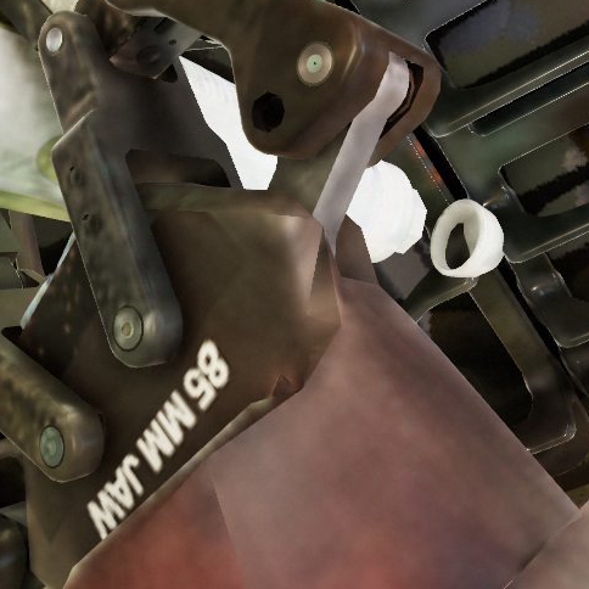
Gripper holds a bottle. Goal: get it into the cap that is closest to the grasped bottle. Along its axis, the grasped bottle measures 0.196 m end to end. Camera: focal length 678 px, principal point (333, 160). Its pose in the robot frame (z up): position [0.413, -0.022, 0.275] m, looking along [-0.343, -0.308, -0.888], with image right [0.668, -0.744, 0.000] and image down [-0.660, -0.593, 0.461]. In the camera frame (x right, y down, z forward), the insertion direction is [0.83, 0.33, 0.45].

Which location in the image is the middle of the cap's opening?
(455, 236)
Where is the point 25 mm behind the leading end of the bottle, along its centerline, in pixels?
(353, 206)
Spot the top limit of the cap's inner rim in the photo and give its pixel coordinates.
(466, 203)
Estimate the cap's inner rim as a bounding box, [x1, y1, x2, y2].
[432, 203, 479, 270]
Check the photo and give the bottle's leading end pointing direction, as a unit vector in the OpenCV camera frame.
[0.73, 0.26, 0.63]
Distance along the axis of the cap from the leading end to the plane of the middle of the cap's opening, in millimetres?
27 mm
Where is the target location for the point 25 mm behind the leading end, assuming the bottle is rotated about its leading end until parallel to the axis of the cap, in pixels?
(346, 200)
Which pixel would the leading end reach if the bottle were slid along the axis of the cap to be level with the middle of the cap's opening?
(453, 239)
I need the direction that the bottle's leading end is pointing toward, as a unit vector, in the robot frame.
[0.10, -0.89, -0.44]
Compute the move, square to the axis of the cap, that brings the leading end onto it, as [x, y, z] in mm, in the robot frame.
[1.3, 0.4, -0.7]
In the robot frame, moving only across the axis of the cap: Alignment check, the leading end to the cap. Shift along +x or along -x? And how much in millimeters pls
1 mm +x
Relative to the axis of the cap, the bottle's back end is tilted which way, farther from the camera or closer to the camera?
closer
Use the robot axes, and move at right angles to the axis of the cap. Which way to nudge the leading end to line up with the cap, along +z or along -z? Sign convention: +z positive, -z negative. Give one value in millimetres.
-1
